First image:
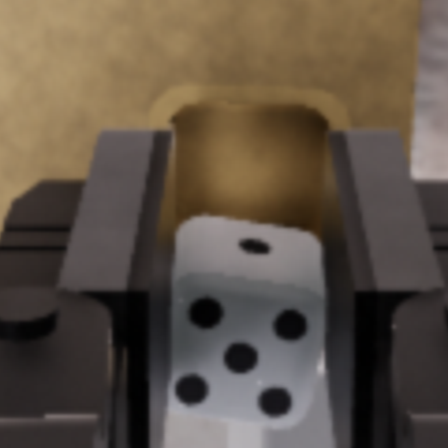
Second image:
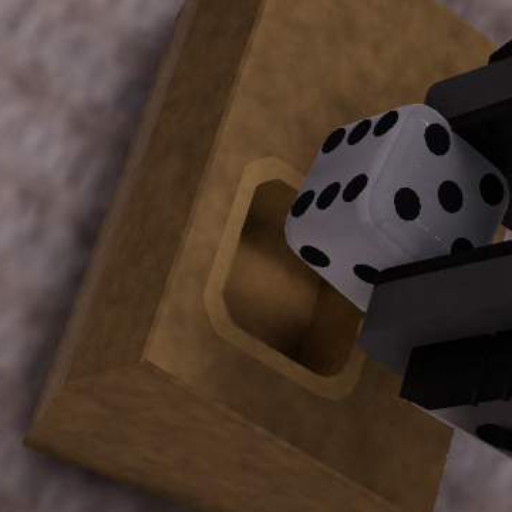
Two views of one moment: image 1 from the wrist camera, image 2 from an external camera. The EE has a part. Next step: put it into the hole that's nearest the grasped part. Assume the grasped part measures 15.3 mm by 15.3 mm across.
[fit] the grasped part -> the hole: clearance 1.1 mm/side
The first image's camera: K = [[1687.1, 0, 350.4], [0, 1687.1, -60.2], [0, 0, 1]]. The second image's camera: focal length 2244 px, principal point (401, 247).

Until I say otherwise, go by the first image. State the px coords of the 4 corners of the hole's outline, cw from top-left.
(168, 100), (333, 106), (326, 258), (164, 253)
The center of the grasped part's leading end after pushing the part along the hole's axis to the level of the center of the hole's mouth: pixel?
(245, 228)
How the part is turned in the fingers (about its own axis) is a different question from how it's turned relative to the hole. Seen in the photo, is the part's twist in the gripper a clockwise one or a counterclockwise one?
It's a clockwise twist.
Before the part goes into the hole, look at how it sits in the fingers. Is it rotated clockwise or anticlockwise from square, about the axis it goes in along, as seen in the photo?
It's rotated clockwise from square.
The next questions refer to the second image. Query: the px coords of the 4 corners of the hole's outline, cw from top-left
(262, 167), (381, 246), (340, 389), (214, 312)
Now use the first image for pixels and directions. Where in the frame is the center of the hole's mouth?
(248, 180)
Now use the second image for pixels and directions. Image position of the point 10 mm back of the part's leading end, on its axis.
(413, 207)
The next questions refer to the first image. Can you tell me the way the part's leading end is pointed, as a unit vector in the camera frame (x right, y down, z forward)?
[-0.06, -0.25, 0.97]
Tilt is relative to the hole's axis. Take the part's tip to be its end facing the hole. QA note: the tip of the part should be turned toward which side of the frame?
Right
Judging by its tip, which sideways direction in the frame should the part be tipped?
Right
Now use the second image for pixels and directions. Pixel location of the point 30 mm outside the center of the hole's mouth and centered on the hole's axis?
(500, 220)
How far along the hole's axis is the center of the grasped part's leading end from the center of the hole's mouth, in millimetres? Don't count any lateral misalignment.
14 mm
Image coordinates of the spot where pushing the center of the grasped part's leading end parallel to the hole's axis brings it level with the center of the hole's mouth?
(262, 252)
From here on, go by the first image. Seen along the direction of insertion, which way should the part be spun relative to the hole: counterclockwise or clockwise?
It should be spun counterclockwise.
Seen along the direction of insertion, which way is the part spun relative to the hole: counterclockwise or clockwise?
It's spun clockwise.
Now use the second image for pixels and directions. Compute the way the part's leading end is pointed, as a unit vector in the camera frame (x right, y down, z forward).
[-0.65, 0.17, 0.74]
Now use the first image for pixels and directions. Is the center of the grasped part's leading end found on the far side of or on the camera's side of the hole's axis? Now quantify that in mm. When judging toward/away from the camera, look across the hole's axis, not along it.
6 mm to the far side
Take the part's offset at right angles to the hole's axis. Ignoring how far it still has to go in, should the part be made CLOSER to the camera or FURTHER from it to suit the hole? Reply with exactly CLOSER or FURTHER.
CLOSER
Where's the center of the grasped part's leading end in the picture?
(241, 283)
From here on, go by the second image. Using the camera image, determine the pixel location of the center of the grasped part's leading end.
(347, 225)
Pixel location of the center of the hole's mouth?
(301, 278)
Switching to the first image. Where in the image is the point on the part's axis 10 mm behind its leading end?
(240, 330)
